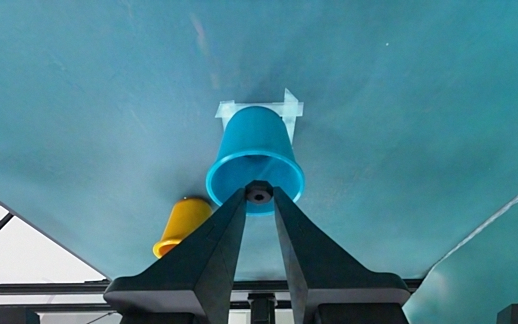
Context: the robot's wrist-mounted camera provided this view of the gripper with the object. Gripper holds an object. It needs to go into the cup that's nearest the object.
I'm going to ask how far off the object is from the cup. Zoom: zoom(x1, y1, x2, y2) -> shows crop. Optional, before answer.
zoom(200, 90, 370, 260)
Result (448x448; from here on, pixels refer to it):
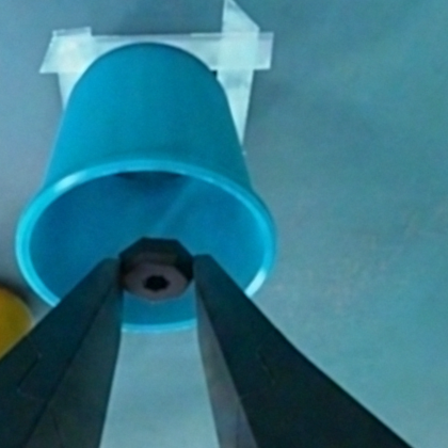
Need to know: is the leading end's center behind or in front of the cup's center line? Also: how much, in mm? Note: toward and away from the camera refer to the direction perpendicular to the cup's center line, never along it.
10.1 mm in front
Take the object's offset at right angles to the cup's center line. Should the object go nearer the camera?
No
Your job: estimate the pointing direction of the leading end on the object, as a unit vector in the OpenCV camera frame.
[0.04, -0.68, 0.73]
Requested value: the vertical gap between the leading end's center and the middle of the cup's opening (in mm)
8.1
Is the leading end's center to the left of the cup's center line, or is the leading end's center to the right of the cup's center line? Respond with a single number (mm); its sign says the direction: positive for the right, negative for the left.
2.5
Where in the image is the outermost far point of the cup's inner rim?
(147, 329)
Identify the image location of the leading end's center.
(157, 260)
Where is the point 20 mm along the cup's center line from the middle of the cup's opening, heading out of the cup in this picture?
(146, 326)
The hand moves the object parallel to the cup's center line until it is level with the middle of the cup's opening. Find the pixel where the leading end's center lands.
(156, 235)
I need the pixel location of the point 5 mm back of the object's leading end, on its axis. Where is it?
(156, 276)
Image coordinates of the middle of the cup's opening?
(147, 261)
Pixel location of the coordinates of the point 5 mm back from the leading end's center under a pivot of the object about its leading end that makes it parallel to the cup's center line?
(157, 276)
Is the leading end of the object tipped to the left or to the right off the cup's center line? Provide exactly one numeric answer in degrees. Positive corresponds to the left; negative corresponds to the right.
-2
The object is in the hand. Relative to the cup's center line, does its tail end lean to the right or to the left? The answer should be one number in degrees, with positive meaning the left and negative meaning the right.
2
